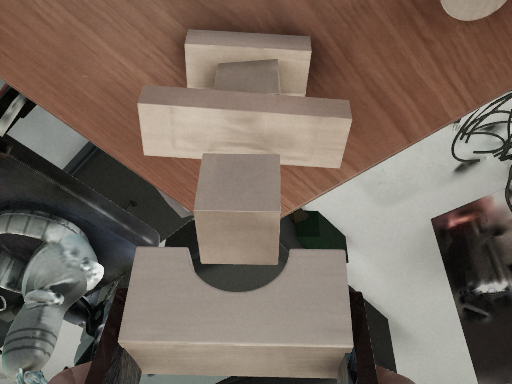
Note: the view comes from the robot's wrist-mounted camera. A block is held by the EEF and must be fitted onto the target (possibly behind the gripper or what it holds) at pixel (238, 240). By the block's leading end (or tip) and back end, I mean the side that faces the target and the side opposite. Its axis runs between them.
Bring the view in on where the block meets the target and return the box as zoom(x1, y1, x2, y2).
zoom(80, 40, 390, 350)
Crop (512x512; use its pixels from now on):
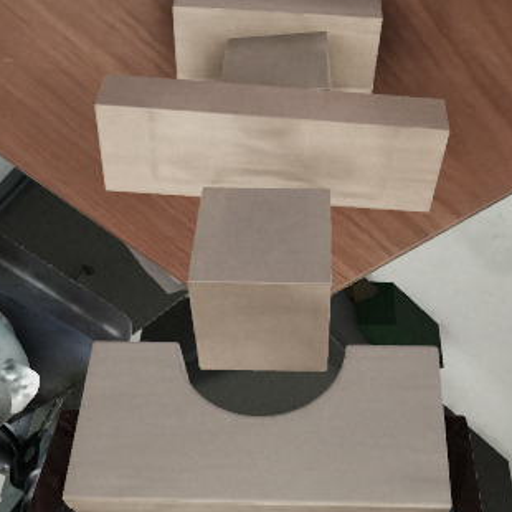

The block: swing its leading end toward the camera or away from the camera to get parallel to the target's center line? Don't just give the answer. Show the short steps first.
If it were straight, the block would be seen about 55° from end-on
It's seen about 64° from end-on
Its back end leans 64 - 55 = 9° away from the camera, so its leading end points toward the camera
Final answer: away

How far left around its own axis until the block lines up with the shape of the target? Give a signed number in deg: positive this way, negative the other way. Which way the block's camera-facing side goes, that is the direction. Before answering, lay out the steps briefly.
Across its leading end, its midline runs from x=108, y=376 to x=429, y=382
Matched to the target, that would run from x=108, y=375 to x=429, y=383
So it's rolled about 1° left
Final answer: -1

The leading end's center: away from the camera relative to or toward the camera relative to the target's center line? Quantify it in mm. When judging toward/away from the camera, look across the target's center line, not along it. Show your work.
Leading end at x=267, y=379, target at x=261, y=330
Gap along the axis ≈ 18.3 mm
Pushed straight on, it lands at x=272, y=306
Its miss has a component of 25.1 px toward the camera
Scale that way ≈ 3.06 px/mm
Offset = 25.1 / 3.06 = 8.2 mm
Final answer: toward, 8.2 mm

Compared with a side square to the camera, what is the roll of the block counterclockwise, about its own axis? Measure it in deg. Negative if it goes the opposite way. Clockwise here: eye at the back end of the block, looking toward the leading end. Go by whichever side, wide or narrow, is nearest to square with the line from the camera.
4
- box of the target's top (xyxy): [185, 281, 332, 374]
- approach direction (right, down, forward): [0.03, -0.71, 0.70]
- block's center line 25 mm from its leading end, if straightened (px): x=260, y=501
